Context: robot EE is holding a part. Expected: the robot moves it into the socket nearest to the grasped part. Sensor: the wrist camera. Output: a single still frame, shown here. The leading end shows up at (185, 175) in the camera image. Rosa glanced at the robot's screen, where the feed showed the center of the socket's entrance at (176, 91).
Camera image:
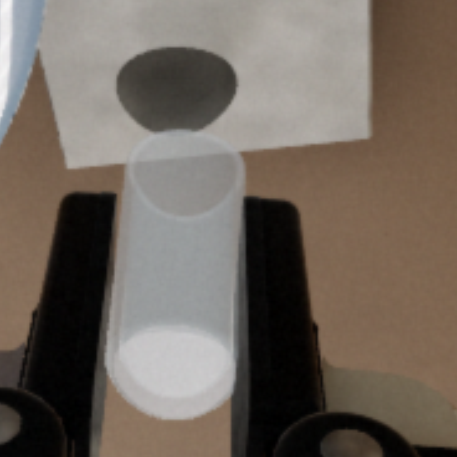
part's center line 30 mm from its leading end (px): (175, 345)
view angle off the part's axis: 38.3°
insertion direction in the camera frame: [-0.02, -0.64, 0.77]
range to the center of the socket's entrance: 16.6 cm
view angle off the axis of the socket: 42.3°
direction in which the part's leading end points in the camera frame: [0.06, -0.53, 0.85]
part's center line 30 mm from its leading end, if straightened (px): (196, 370)
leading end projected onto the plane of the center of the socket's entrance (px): (180, 92)
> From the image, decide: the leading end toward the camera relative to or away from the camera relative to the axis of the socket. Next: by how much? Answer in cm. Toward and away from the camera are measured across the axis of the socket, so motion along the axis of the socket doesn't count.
0.0 cm
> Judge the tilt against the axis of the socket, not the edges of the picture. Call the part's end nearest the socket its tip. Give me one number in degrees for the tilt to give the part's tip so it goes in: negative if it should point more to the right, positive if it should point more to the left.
+4.1°
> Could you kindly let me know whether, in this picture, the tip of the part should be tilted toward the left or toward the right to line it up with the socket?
The tip should be tilted toward the left.
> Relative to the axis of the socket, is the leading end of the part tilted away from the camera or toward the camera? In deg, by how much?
away, 8.3°
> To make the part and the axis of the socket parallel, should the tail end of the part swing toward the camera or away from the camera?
away
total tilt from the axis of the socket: 9.2°
